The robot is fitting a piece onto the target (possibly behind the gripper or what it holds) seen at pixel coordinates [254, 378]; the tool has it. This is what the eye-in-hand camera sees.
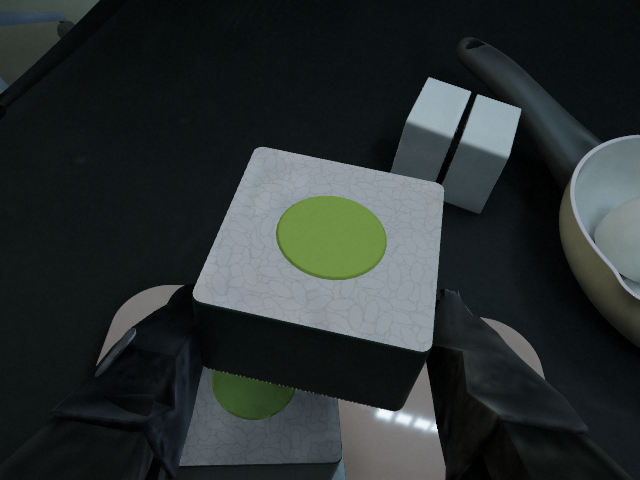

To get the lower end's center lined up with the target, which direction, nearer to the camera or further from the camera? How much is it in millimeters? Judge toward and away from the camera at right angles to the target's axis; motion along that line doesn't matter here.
6 mm nearer
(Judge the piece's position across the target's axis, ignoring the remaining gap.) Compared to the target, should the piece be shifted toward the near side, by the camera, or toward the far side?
Toward the near side, 6 mm.
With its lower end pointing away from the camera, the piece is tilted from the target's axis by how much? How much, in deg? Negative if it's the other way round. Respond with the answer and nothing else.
-1
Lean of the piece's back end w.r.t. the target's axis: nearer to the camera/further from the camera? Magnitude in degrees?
1° further
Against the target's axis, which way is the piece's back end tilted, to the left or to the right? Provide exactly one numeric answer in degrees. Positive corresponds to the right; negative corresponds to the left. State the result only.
-2
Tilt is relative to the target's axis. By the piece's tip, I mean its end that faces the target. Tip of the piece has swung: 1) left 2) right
2
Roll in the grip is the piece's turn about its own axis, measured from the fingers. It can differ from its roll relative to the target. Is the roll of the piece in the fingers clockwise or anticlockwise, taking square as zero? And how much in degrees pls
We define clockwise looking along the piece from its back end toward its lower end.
11° clockwise
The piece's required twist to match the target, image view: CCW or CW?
CCW
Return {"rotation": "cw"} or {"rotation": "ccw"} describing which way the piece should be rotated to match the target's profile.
{"rotation": "ccw"}
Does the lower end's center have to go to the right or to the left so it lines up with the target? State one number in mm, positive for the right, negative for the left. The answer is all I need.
-11
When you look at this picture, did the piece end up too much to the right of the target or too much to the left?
right
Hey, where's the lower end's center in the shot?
(319, 305)
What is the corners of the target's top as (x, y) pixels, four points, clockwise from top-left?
(177, 304), (331, 307), (344, 463), (158, 467)
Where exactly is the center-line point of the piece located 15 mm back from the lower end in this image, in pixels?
(327, 257)
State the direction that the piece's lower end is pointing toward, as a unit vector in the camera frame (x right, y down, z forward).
[-0.09, 0.65, 0.76]
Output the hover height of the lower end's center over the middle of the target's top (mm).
23
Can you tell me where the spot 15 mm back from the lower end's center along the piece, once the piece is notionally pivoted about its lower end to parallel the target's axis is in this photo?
(329, 259)
